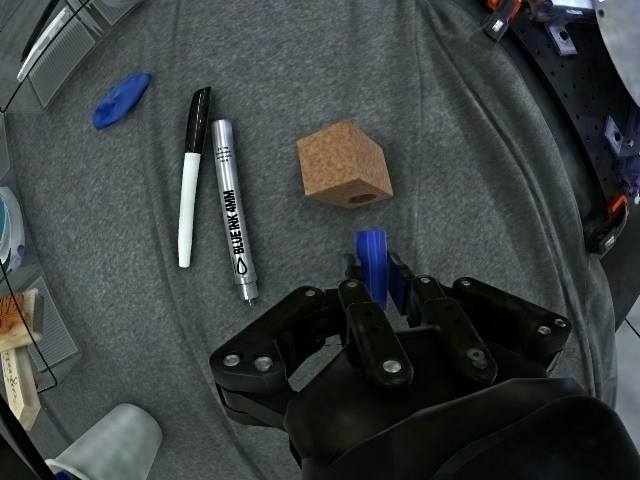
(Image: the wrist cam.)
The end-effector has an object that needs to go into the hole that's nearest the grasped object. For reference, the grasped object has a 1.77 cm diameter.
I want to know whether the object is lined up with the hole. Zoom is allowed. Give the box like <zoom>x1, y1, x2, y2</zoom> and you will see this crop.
<zoom>240, 140, 430, 330</zoom>
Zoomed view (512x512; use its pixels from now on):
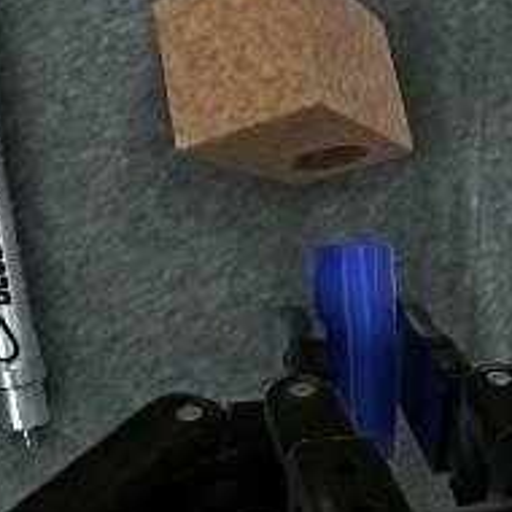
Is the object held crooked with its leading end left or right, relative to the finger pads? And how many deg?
Left, 1 deg
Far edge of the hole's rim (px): (329, 168)
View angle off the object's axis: 90 deg
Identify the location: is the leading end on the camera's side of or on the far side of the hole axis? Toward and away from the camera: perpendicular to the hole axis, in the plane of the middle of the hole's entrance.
Camera's side
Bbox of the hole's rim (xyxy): [285, 145, 368, 171]
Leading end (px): (351, 244)
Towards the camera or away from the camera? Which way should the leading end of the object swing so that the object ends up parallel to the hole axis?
Away
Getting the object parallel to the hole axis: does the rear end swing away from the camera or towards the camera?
Towards
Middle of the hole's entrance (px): (327, 158)
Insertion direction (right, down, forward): [-0.16, -0.98, 0.14]
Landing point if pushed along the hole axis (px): (332, 147)
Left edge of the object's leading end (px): (311, 246)
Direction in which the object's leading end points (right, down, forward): [-0.05, -1.00, -0.02]
